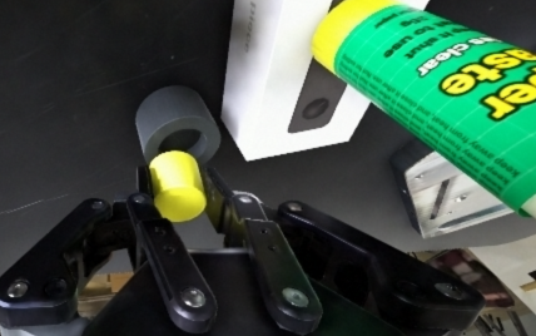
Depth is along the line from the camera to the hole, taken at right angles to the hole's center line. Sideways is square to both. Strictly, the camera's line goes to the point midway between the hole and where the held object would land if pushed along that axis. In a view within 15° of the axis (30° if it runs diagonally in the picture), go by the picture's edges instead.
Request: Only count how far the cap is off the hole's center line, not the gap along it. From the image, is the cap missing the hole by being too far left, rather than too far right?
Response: Yes

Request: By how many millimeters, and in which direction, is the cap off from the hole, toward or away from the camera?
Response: 4 mm away from the camera

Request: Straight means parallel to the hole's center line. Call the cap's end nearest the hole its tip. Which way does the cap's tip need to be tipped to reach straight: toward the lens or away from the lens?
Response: Toward the lens, by 8°.

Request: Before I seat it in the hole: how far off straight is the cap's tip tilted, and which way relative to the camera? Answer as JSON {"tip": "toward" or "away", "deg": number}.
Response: {"tip": "away", "deg": 8}

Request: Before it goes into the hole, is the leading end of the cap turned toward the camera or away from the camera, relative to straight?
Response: away

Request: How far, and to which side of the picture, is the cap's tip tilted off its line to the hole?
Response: 5° to the right

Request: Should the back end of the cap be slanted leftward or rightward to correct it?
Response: It should be slanted rightward.
